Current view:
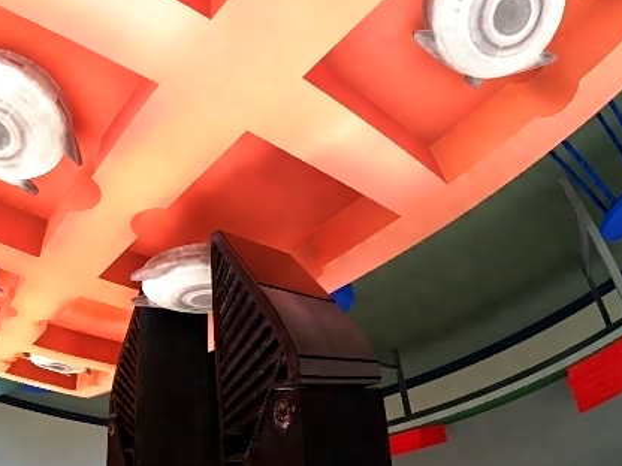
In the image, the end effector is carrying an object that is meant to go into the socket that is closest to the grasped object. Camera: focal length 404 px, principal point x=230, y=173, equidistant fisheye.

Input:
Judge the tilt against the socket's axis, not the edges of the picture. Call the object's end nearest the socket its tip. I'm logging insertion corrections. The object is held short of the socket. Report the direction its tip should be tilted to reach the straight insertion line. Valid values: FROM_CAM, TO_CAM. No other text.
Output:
FROM_CAM

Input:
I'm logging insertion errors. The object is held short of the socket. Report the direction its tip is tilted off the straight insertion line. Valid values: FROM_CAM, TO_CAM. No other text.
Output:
TO_CAM

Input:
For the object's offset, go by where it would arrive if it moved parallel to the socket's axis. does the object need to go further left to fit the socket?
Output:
no

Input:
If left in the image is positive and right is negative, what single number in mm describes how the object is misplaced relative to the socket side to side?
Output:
+9.5 mm

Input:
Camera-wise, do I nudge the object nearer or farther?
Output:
nearer

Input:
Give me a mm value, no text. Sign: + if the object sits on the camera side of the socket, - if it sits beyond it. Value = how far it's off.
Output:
-3.4

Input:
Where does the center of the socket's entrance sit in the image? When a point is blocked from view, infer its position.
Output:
x=238, y=251

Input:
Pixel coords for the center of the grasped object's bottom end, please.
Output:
x=209, y=269

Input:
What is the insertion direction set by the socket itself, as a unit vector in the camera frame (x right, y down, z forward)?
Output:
[-0.04, -0.72, 0.69]

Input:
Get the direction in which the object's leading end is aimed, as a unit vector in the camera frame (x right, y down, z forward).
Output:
[-0.07, -0.79, 0.60]

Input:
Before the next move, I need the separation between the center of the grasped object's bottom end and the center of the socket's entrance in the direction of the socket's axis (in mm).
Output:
3.9 mm

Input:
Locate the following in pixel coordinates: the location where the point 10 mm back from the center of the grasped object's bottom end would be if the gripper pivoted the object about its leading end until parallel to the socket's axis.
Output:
x=209, y=297

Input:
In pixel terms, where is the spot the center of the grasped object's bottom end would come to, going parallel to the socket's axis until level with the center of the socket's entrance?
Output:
x=208, y=258
